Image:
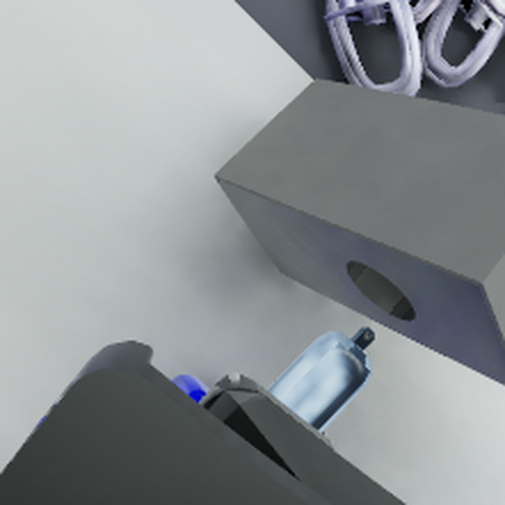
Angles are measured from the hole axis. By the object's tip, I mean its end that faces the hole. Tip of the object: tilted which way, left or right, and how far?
4° to the right
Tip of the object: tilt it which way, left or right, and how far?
4° to the left
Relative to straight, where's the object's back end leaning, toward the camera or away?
It's leaning away from the camera.
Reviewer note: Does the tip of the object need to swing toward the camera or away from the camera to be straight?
The tip needs to swing 13° away from the camera.
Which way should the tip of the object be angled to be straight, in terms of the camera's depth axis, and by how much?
Away from the camera, 13°
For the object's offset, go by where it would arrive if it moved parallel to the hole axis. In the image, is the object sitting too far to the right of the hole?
Yes
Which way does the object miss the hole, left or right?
right
